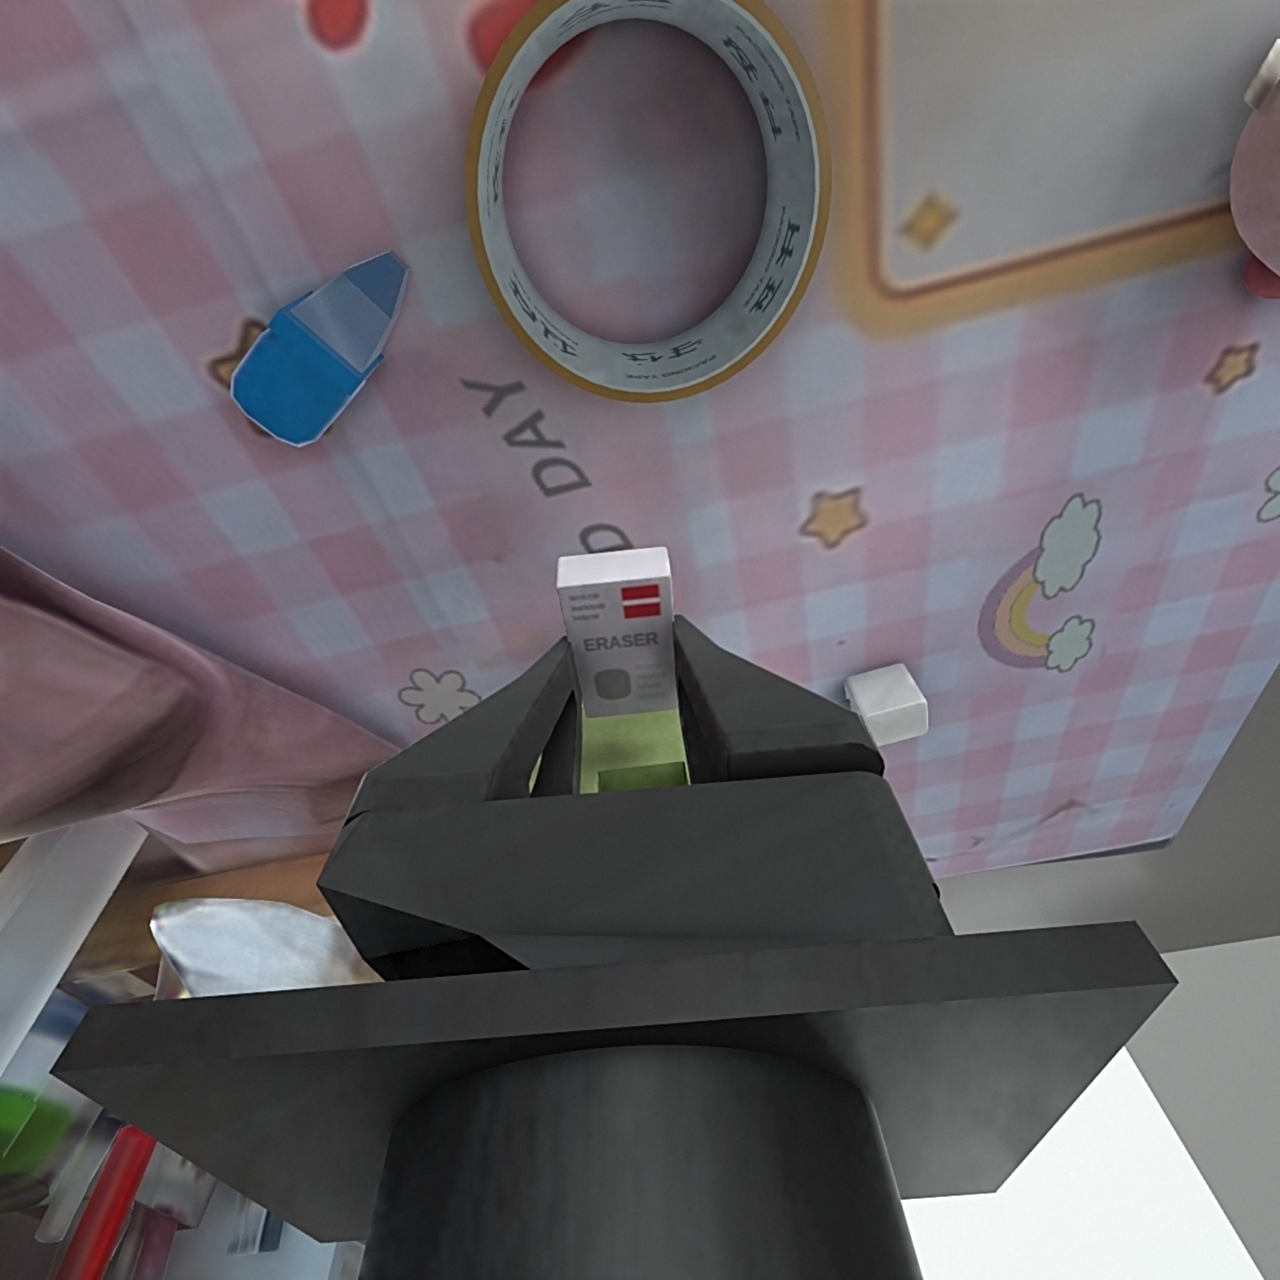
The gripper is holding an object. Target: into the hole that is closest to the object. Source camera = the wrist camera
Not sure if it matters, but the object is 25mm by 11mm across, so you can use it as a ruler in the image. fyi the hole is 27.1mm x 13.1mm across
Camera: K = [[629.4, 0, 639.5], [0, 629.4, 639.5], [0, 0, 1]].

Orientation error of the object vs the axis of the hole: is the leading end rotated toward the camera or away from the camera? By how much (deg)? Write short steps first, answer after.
If it were straight, the object would be seen about 46° from end-on
It's seen about 40° from end-on
Its back end leans 46 - 40 = 6° toward the camera, so its leading end points away from the camera
Answer: away, 6 deg
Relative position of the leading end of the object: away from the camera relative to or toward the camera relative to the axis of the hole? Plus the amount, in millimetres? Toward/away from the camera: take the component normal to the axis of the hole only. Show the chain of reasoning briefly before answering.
Leading end at (631, 699), hole at (642, 783)
Gap along the axis ≈ 31.9 mm
Pushed straight in, it lands at (641, 774)
Its miss has a component of 8.9 px away from the camera
Scale that way ≈ 2.64 px/mm
Offset = 8.9 / 2.64 = 3.4 mm
Answer: away, 3.4 mm
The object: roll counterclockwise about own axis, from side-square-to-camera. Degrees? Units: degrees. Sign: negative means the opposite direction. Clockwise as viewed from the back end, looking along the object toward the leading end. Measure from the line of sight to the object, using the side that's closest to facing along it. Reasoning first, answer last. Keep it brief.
Across its leading end, its midline runs from (585, 703) to (677, 694)
Square to the camera, that would run from (585, 705) to (676, 692)
So it's rolled about 3° clockwise
Answer: -3
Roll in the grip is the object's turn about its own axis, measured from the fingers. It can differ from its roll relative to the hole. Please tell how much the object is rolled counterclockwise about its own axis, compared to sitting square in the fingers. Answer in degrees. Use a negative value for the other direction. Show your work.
Across its leading end, its midline runs from (585, 703) to (677, 694)
Square in the fingers, that would run from (585, 703) to (677, 695)
So it's rolled about 1° counterclockwise
Answer: 1
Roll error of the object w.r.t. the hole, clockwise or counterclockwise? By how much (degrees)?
clockwise, 1 deg
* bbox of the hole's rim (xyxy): [597, 760, 690, 806]
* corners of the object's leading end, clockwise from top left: (585, 688), (674, 679), (679, 710), (585, 719)
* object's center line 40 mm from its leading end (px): (615, 586)
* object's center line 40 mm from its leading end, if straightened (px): (613, 576)
